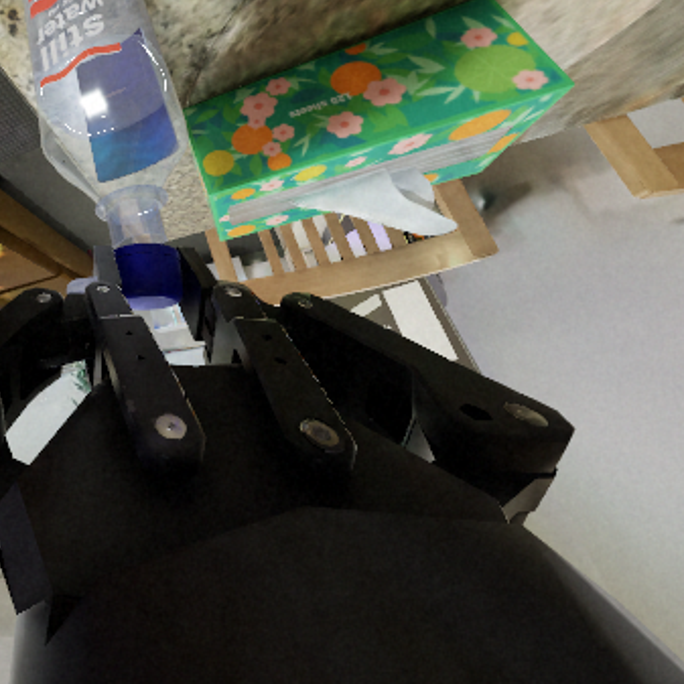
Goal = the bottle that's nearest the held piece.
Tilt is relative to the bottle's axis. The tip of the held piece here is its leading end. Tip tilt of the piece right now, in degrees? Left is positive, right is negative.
-9°
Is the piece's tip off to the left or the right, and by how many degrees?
The right, 9°
